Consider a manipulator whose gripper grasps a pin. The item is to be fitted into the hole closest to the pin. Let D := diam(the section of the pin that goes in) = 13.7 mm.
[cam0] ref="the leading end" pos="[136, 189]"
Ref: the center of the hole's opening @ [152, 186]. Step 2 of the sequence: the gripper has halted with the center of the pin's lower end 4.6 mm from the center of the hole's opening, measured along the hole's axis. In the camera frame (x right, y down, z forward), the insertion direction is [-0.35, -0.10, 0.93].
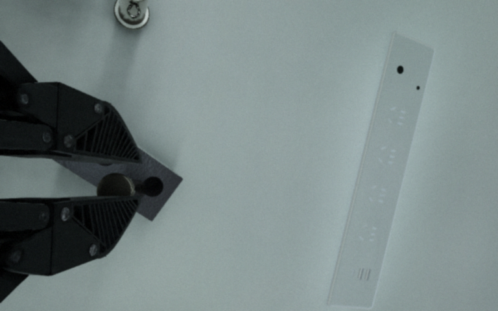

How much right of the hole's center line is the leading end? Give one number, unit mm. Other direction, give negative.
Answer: -12

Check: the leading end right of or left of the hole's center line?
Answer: left

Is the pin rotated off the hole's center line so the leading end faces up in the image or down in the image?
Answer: down

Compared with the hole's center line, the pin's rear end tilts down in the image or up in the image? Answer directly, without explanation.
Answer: up

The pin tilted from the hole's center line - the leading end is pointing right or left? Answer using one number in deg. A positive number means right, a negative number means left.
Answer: 12
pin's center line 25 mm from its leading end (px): [129, 190]
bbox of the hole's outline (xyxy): [142, 176, 163, 196]
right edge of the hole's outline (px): [163, 186]
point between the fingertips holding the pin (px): [119, 190]
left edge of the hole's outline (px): [142, 187]
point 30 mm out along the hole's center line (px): [157, 195]
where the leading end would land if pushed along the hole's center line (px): [135, 188]
